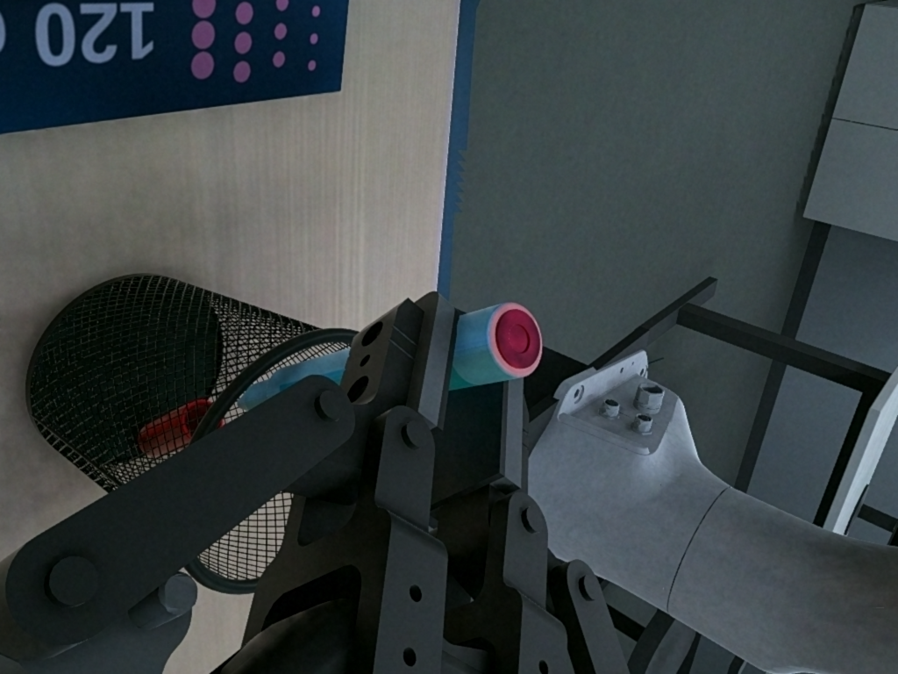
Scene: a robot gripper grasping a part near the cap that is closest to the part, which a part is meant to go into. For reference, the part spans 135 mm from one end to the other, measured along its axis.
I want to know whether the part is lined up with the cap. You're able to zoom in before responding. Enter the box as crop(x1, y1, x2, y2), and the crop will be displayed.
crop(160, 320, 310, 470)
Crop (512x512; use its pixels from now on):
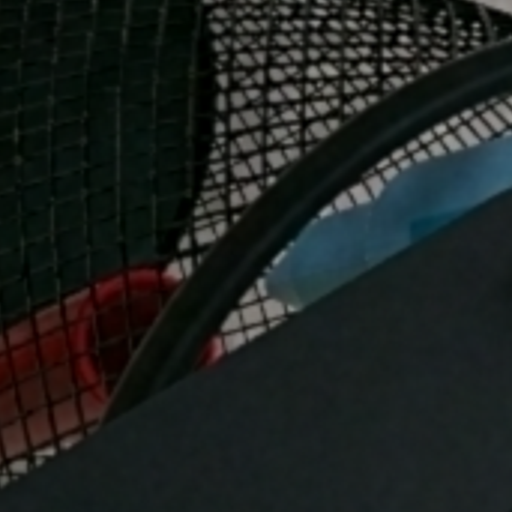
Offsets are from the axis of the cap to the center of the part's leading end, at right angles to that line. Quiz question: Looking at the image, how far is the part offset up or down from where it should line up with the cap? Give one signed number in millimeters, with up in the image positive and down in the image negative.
+0.8 mm
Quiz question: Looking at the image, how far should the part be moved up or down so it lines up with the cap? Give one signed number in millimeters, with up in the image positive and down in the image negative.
-0.8 mm
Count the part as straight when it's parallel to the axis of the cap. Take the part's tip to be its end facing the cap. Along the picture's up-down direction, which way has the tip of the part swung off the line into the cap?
Upward
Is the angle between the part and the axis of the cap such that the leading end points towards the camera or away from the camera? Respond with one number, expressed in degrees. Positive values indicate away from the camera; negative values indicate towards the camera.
6
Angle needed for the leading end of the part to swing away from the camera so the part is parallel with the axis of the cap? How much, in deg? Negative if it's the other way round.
-6
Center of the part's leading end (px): x=277, y=285
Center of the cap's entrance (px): x=149, y=343
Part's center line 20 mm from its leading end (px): x=368, y=263
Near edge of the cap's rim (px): x=91, y=366
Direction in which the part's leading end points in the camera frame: [-0.64, 0.17, 0.75]
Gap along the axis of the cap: 28.4 mm
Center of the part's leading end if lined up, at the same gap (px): x=278, y=292
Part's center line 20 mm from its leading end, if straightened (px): x=380, y=244
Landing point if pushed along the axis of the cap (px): x=148, y=336
